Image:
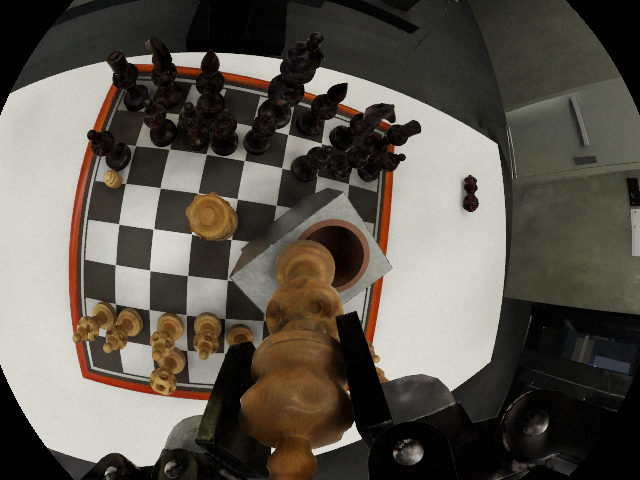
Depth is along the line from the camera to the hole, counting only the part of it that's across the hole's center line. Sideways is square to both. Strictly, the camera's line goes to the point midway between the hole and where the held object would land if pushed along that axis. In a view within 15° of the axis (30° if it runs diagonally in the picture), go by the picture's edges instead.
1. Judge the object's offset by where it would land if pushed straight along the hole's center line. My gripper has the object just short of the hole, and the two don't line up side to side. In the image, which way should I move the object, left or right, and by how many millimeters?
Right, 17.5 mm

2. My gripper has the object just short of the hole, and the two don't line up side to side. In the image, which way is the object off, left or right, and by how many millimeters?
Left, 17.5 mm

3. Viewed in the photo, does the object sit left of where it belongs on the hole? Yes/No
Yes

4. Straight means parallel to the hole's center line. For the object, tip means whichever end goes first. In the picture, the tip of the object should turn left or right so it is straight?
left

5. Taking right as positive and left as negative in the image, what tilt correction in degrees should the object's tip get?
-5°

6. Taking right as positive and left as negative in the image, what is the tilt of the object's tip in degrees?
5°
